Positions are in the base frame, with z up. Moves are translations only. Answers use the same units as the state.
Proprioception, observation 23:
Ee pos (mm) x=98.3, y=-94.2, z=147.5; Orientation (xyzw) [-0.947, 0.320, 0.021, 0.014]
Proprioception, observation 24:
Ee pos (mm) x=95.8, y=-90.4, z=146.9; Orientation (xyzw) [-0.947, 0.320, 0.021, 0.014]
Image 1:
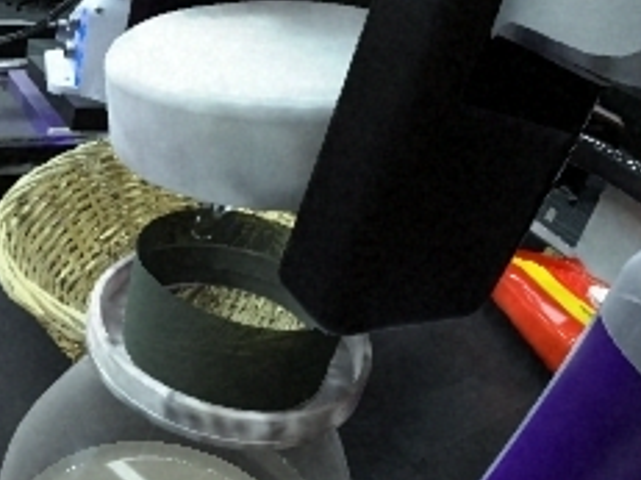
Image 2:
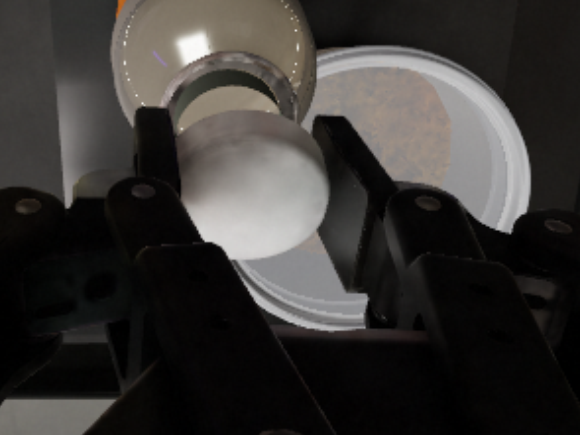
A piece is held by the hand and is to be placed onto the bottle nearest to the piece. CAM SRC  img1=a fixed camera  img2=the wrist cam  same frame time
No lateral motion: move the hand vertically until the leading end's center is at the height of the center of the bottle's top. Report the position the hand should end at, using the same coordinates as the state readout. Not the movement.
x=95.8, y=-90.4, z=122.6
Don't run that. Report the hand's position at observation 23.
x=98.3, y=-94.2, z=147.5
